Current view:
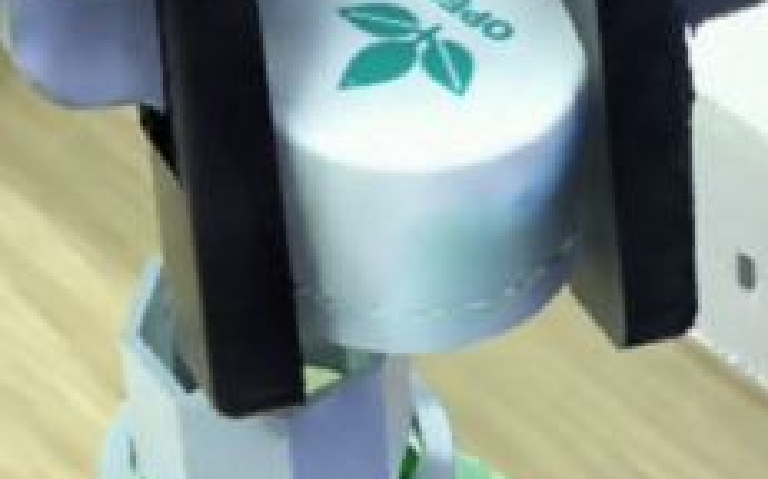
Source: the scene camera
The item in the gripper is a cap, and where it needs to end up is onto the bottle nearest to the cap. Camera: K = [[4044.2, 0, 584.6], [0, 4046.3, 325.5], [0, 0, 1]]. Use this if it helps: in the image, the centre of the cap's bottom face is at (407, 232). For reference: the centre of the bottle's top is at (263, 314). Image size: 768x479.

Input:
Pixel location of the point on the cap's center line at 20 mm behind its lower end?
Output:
(408, 51)
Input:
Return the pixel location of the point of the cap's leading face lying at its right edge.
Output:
(582, 225)
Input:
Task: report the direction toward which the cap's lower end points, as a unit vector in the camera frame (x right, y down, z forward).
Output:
[-0.04, 0.72, 0.70]
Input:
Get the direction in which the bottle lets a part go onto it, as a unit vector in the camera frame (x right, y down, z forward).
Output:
[0.01, 0.69, 0.73]
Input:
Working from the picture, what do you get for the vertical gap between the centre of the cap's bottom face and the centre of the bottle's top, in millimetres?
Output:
6.7 mm
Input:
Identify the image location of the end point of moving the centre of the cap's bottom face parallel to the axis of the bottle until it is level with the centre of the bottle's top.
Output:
(410, 288)
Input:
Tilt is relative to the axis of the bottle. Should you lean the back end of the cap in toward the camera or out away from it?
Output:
toward
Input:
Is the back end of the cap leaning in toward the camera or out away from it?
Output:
away
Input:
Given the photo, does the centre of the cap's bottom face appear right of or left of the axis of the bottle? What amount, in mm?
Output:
right, 12.7 mm
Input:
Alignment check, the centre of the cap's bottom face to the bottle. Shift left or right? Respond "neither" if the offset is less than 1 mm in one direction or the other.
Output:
left
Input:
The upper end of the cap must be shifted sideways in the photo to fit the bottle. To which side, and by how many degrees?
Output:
Left, 3°
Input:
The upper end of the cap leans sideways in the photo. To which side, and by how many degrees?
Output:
Right, 3°
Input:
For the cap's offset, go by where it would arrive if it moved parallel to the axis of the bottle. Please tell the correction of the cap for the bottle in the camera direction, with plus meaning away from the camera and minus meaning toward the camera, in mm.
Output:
-1.7 mm
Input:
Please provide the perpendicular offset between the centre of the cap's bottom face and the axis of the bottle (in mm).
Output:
12.8 mm
